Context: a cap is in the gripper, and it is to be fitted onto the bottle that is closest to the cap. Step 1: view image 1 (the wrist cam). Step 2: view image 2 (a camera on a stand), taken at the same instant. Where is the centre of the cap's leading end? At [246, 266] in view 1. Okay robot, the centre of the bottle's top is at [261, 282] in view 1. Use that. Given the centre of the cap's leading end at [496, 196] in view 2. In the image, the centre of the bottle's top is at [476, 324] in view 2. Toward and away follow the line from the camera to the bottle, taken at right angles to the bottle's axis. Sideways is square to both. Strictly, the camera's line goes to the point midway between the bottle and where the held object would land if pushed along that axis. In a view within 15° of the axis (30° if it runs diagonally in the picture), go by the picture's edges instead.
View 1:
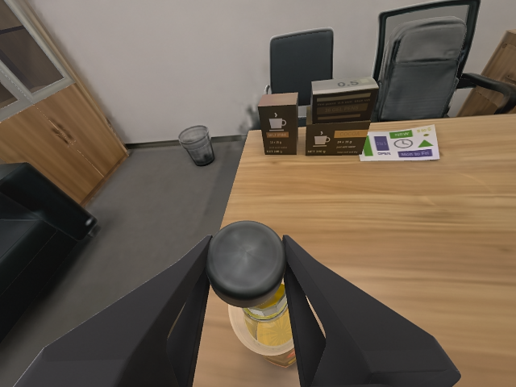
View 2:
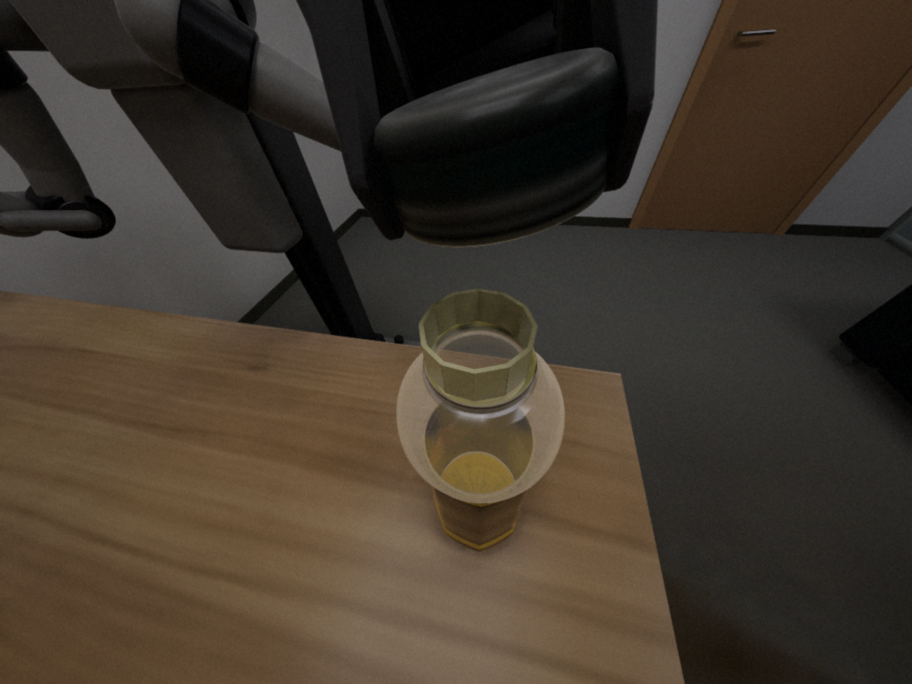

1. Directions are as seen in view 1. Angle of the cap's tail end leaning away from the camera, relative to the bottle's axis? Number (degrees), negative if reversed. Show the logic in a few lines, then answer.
Leading end at [246, 266]
10 mm back along its center line: [246, 258]
If it were straight, that would be at [242, 258]
The difference has a component of 1.4 px closer to the camera
At about 1.75 px/mm, that's 1.4 / 1.75 = 0.8 mm
Its tail end leans asin(0.8 / 10) = 5° that way, so its leading end points farther from the camera
Final answer: -5
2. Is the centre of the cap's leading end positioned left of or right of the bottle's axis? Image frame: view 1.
Left
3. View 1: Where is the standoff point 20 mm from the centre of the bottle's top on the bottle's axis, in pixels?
[257, 271]
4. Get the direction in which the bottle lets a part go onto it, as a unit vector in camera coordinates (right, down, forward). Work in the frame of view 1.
[0.15, 0.67, 0.73]
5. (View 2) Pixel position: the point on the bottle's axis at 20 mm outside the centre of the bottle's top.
[476, 267]
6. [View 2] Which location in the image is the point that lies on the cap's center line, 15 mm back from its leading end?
[484, 106]
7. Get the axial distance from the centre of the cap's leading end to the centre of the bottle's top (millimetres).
35.4 mm
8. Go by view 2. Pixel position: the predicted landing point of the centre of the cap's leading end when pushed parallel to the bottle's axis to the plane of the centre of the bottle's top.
[490, 318]
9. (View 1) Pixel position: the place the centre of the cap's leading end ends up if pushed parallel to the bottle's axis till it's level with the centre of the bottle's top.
[256, 287]
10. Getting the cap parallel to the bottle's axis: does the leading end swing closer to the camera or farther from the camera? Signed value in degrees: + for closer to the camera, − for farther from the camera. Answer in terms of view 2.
-1
